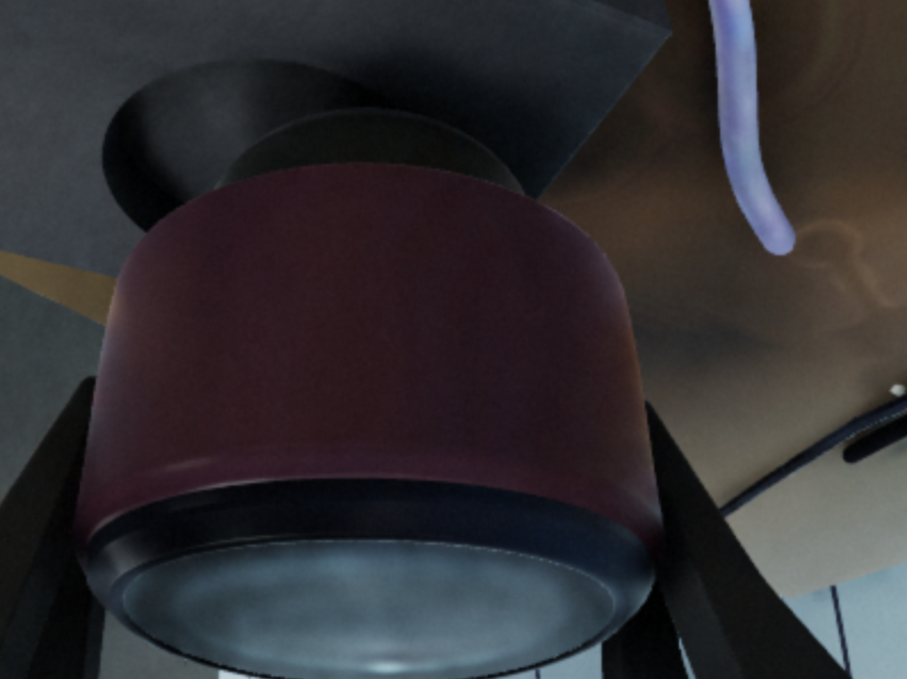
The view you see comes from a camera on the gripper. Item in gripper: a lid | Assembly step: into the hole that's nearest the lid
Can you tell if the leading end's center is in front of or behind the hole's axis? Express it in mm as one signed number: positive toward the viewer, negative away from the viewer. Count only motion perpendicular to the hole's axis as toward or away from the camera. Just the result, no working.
-4.1
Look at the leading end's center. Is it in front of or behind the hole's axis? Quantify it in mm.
4.1 mm behind
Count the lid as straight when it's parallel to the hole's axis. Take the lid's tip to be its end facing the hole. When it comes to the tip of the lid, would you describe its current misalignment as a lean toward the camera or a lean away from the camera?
Away
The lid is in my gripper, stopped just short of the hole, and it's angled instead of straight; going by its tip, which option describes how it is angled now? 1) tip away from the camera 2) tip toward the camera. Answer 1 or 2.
1
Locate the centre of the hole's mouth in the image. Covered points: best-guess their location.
(267, 181)
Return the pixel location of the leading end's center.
(370, 215)
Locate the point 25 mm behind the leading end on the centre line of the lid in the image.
(368, 350)
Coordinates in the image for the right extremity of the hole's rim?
(434, 193)
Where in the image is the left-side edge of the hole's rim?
(102, 171)
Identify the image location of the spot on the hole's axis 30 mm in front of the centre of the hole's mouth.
(248, 355)
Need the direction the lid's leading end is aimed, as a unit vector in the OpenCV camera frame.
[-0.04, -0.75, 0.66]
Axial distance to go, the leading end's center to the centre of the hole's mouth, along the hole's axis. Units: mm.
1.8 mm
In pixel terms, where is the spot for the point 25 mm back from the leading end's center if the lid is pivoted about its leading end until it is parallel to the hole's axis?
(367, 357)
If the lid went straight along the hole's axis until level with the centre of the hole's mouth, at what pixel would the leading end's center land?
(370, 206)
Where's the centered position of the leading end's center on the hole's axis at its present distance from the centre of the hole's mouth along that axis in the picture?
(266, 190)
